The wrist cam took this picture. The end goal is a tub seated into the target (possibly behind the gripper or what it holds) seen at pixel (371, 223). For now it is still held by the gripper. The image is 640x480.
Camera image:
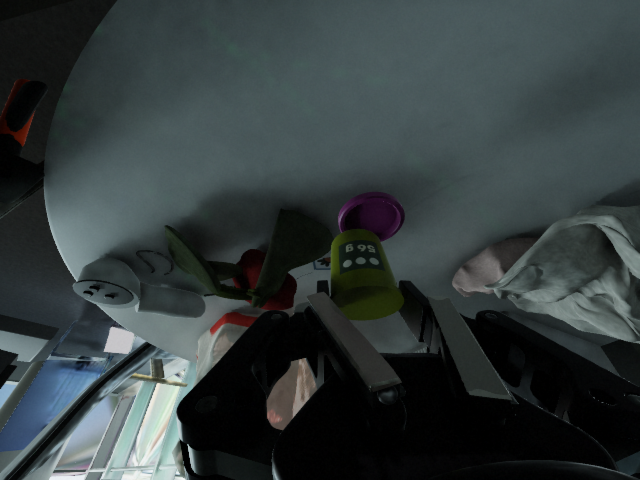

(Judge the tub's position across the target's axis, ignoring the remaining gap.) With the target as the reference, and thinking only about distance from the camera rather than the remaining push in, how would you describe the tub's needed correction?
Closer to the camera
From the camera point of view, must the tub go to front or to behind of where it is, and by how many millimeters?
To front, 7.0 mm
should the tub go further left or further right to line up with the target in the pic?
further right
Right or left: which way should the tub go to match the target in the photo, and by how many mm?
Right, 14.7 mm
